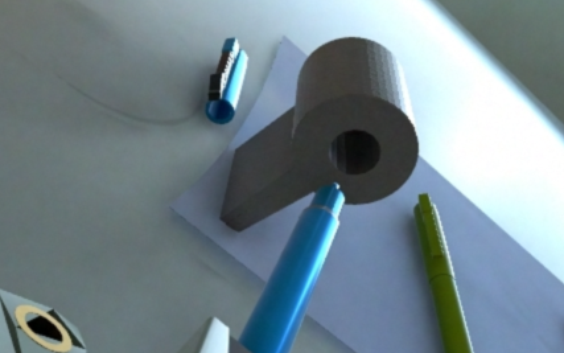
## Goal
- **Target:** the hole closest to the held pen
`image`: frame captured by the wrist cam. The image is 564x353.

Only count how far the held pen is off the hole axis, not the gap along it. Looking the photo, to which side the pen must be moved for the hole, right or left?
Right

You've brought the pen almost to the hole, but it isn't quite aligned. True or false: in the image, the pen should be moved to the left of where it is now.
False

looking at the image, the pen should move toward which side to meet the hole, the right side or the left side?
the right side

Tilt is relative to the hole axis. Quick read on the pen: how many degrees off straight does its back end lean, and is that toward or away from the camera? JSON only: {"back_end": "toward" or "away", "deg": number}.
{"back_end": "toward", "deg": 6}

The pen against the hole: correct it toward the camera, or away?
toward the camera

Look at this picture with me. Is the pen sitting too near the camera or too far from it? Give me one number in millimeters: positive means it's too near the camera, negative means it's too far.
-3.9 mm

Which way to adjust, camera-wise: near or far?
Near.

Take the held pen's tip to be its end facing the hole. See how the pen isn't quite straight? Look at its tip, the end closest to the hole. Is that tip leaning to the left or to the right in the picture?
Right
